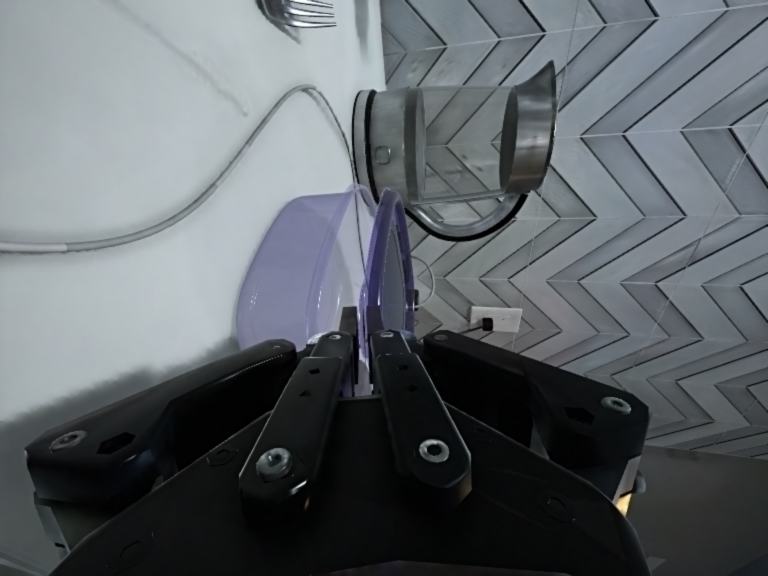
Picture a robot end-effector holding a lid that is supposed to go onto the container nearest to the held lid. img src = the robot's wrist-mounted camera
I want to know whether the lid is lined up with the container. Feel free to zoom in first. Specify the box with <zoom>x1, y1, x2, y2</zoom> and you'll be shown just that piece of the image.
<zoom>160, 80, 620, 540</zoom>
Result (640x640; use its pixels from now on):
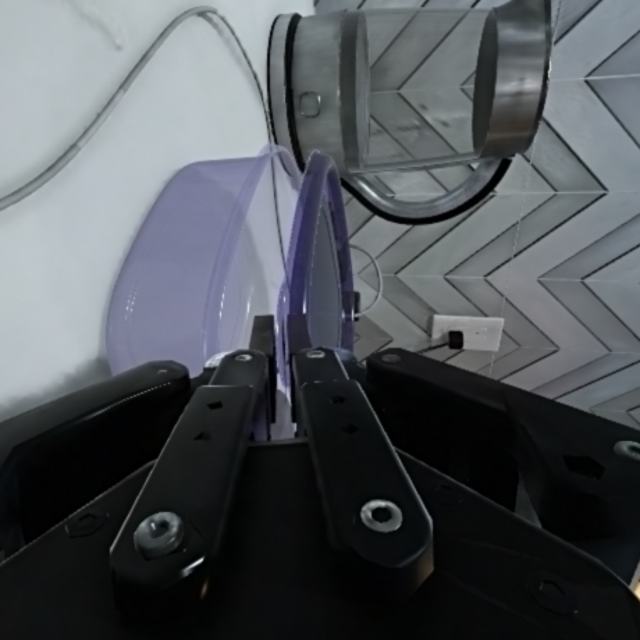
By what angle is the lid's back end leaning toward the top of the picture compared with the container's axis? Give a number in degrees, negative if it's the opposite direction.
3
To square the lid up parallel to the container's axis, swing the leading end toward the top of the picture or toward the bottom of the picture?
up
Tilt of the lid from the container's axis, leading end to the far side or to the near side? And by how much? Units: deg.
near side, 1°
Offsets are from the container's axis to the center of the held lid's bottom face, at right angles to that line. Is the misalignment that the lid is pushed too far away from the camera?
Yes
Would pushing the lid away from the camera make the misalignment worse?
Yes
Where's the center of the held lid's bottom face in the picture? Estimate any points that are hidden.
(323, 313)
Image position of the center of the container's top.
(286, 311)
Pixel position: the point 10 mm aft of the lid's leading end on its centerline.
(339, 313)
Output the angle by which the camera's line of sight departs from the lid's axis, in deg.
80°
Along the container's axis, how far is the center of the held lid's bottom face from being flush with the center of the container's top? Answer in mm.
18.9 mm
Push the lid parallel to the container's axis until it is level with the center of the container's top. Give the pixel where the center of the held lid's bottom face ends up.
(293, 312)
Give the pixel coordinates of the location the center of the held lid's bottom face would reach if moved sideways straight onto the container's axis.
(318, 313)
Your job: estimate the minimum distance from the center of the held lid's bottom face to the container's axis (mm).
15.7 mm
